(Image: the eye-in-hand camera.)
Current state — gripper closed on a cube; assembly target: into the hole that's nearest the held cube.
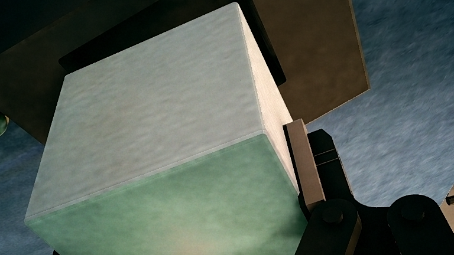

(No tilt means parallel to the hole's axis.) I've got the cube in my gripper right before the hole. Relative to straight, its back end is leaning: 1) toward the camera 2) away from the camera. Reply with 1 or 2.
1
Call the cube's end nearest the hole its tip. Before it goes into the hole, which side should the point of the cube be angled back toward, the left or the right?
It should be angled back toward the left.
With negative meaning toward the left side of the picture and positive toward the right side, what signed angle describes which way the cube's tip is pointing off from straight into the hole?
+14°
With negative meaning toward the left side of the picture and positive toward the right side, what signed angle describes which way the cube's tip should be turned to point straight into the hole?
-14°
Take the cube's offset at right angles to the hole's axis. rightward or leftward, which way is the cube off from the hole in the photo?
leftward
